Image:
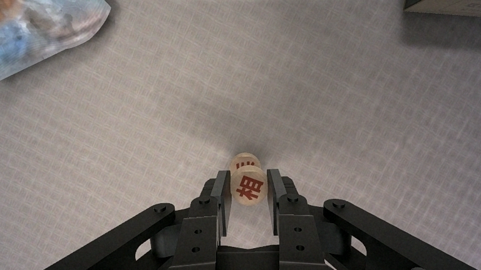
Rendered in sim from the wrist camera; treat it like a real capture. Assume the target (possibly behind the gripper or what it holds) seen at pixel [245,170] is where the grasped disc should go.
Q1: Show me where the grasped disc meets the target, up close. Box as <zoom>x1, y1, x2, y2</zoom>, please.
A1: <zoom>190, 130, 290, 230</zoom>
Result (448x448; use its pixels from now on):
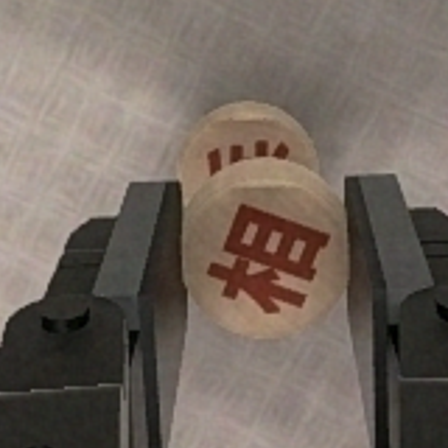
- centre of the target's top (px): [248, 180]
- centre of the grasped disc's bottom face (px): [265, 231]
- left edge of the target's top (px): [179, 180]
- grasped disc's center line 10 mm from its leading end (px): [265, 260]
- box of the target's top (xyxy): [180, 113, 316, 247]
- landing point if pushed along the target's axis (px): [262, 180]
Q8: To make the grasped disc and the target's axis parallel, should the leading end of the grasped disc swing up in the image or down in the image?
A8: down
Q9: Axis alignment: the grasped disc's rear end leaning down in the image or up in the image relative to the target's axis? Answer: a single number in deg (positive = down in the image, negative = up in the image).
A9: +6
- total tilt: 6 deg
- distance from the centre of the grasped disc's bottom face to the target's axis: 2 mm
